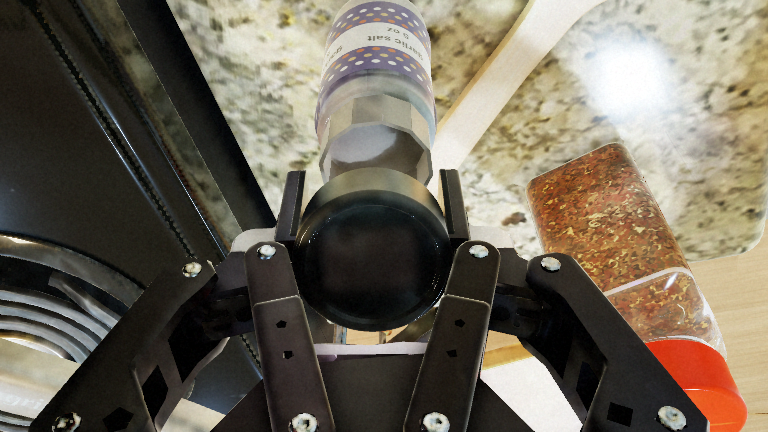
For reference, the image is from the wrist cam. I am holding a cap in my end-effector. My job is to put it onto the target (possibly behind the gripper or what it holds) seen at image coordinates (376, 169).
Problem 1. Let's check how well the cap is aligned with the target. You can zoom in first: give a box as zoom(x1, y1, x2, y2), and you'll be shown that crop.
zoom(220, 50, 510, 340)
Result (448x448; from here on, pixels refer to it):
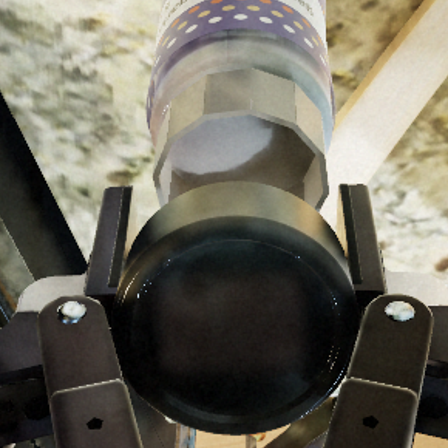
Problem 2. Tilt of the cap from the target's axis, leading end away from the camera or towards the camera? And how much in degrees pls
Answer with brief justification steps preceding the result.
If it were straight, the cap would be seen about 42° from end-on
It's seen about 25° from end-on
Its rear end leans 42 - 25 = 17° towards the camera, so its leading end points away from the camera
So: 17° away
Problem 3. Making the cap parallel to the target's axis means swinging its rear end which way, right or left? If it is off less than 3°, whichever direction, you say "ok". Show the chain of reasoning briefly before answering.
Leading end at (238, 284)
20 mm back along its center line: (237, 331)
If it were straight, that would be at (237, 357)
The difference has a component of 0.7 px left
At about 5.49 px/mm, that's 0.7 / 5.49 = 0.1 mm
Its rear end leans asin(0.1 / 20) = 0° that way
So: ok
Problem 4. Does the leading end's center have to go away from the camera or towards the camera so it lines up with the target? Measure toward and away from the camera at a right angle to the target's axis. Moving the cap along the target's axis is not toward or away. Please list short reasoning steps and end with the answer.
Leading end at (238, 284), target at (241, 184)
Gap along the axis ≈ 30.7 mm
Pushed straight on, it lands at (240, 193)
Its miss has a component of 8.4 px away from the camera
Scale that way ≈ 3.64 px/mm
Offset = 8.4 / 3.64 = 2.3 mm
So: towards
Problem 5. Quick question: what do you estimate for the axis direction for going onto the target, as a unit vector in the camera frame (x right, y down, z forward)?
[0.00, -0.64, 0.76]
